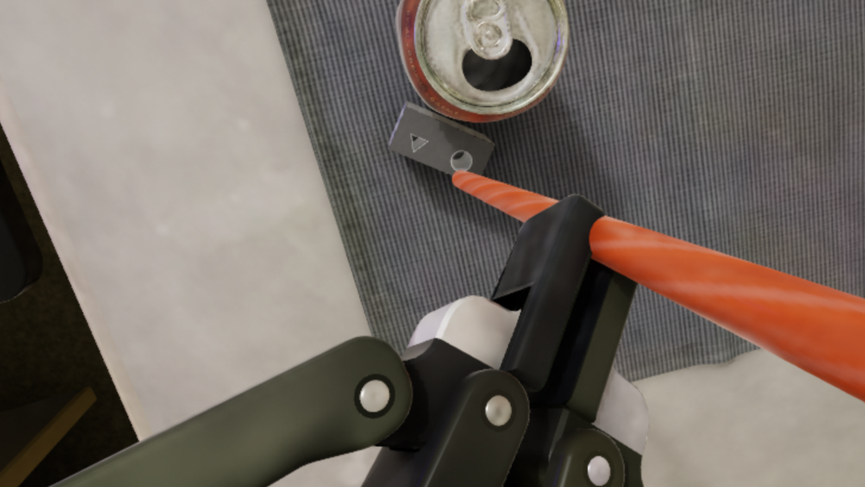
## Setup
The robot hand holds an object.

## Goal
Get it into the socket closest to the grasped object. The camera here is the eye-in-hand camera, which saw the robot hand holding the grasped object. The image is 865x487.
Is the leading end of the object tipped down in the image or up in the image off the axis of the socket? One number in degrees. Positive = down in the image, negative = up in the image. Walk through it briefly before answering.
Leading end at [460, 178]
50 mm back along its center line: [482, 187]
If it were straight, that would be at [472, 205]
The difference has a component of 16.9 px up in the image
At about 2.52 px/mm, that's 16.9 / 2.52 = 6.7 mm
Its tail end leans asin(6.7 / 50) = 8° that way, so its leading end points down in the image
Answer: 8
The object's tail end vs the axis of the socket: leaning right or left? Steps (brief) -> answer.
Leading end at [460, 178]
50 mm back along its center line: [482, 187]
If it were straight, that would be at [472, 205]
The difference has a component of 9.4 px right
At about 2.57 px/mm, that's 9.4 / 2.57 = 3.7 mm
Its tail end leans asin(3.7 / 50) = 4° that way, so its leading end points left
Answer: Right
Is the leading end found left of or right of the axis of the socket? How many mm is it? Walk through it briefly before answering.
Leading end at [460, 178], socket at [461, 161]
Gap along the axis ≈ 25.2 mm
Pushed straight in, it lands at [456, 168]
Its miss has a component of 5.2 px left
Scale that way ≈ 1.94 px/mm
Offset = 5.2 / 1.94 = 2.7 mm
Answer: 2.7 mm left
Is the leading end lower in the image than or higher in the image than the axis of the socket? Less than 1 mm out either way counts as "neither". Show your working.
Leading end at [460, 178], socket at [461, 161]
Gap along the axis ≈ 25.2 mm
Pushed straight in, it lands at [456, 168]
Its miss has a component of 7.6 px down in the image
Scale that way ≈ 1.92 px/mm
Offset = 7.6 / 1.92 = 4.0 mm
Answer: Lower
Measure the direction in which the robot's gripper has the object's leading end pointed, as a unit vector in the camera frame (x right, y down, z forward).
[-0.16, -0.12, 0.98]
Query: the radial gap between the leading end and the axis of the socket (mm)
4.8
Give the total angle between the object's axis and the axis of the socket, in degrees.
9
